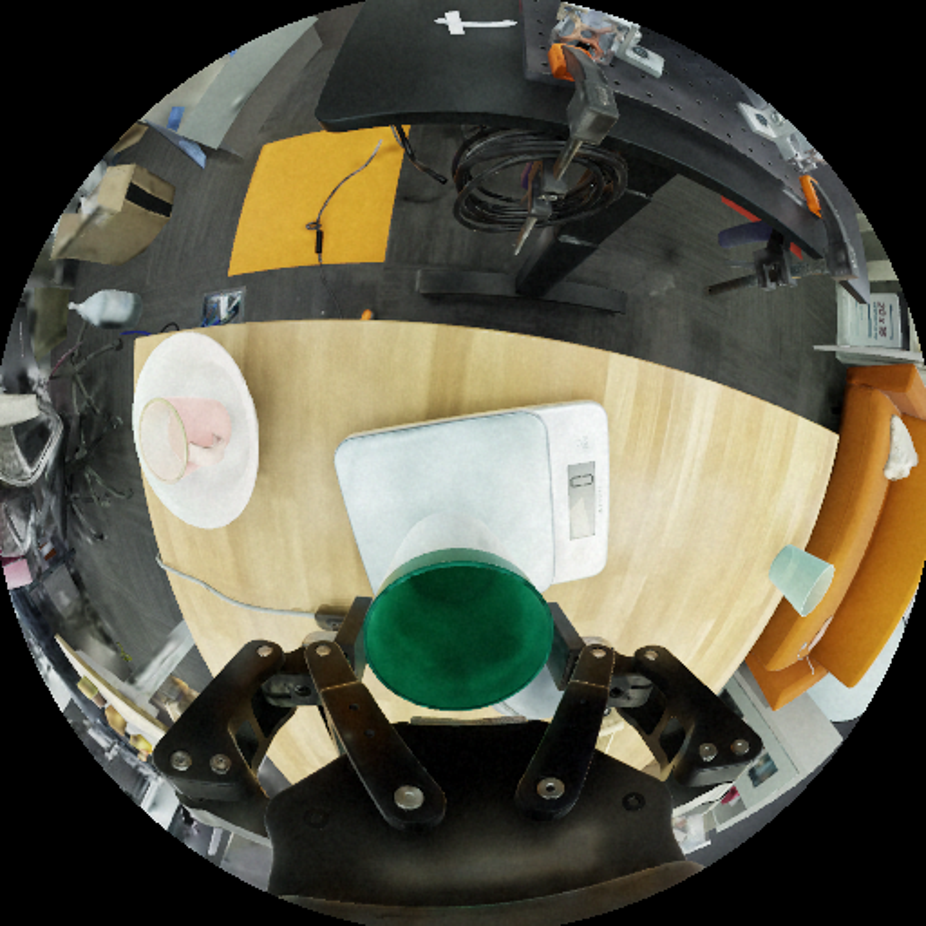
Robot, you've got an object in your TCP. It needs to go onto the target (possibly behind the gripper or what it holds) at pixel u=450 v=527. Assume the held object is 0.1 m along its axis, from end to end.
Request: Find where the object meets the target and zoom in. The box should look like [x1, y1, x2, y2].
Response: [240, 310, 730, 800]
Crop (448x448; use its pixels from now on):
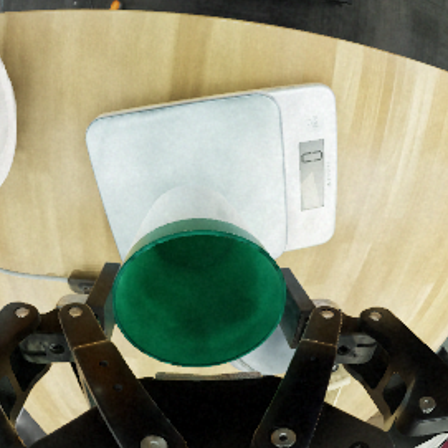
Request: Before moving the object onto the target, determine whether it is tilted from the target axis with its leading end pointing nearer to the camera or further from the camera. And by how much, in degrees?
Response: 11° further
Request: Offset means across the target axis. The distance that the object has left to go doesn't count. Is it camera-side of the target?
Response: No.
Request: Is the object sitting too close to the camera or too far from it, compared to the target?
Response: Too far
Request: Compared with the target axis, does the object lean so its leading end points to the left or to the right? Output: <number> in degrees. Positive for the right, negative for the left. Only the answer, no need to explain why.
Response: -3
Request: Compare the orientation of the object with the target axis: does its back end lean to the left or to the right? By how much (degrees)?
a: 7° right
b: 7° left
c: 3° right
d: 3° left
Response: c
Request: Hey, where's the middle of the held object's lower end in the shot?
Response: (191, 227)
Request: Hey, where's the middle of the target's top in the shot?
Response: (192, 199)
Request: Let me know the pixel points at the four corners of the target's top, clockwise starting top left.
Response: (79, 121), (278, 90), (287, 258), (127, 277)
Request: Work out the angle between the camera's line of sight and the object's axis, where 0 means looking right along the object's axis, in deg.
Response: 21
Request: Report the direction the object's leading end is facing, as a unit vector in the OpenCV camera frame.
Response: [-0.07, -0.08, 0.99]
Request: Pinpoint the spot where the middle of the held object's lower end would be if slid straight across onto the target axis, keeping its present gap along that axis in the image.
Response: (191, 216)
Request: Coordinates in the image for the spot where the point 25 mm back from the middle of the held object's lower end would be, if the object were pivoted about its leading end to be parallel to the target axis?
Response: (190, 247)
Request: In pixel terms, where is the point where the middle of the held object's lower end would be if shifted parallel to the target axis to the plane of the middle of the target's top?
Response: (192, 209)
